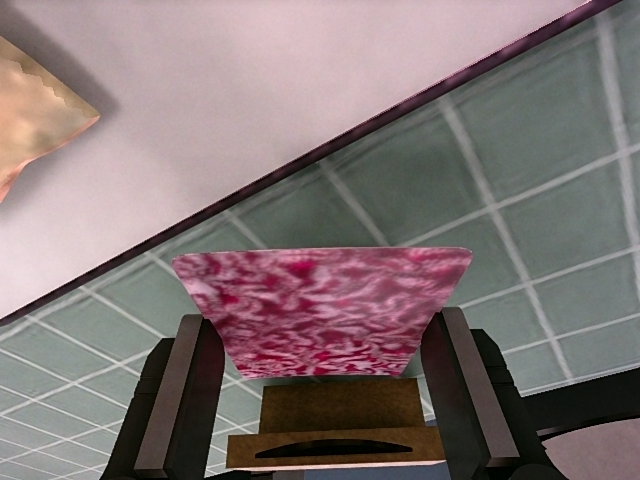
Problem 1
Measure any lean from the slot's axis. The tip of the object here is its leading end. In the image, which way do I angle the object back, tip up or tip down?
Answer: Tip up
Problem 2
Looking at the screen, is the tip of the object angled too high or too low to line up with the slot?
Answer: Too low
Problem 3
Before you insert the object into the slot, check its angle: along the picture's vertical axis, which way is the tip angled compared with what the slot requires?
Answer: Down
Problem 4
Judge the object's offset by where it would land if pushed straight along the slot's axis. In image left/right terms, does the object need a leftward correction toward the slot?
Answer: No
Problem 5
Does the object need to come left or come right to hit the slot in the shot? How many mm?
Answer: Right, 1 mm
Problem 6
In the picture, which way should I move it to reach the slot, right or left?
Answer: right
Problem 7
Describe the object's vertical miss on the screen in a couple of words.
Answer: Too far up
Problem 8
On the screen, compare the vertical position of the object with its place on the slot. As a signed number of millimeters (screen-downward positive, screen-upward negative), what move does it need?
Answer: +21 mm
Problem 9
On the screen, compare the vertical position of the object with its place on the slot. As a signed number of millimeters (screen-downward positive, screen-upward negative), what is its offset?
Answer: -21 mm
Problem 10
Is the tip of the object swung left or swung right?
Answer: It's swung left.
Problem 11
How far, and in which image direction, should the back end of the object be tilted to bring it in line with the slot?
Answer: 6° to the left
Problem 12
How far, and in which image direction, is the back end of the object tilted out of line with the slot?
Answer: 6° to the right
